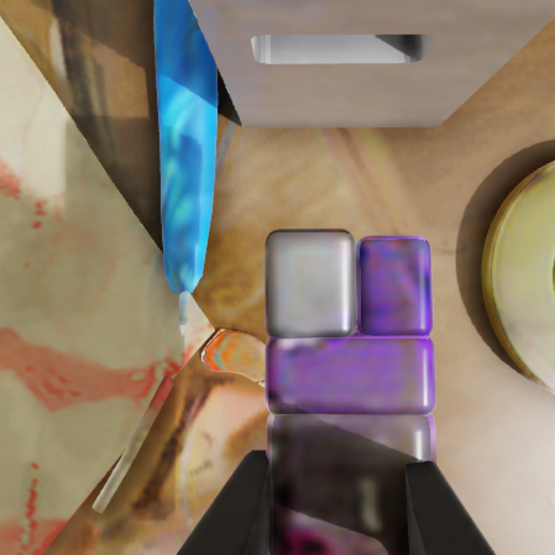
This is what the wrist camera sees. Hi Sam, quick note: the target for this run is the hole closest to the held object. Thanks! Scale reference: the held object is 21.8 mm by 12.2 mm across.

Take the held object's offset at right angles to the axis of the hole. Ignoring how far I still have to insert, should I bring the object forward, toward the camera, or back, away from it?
I should bring it back.

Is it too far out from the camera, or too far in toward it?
Too far in toward the camera, 3.2 mm.
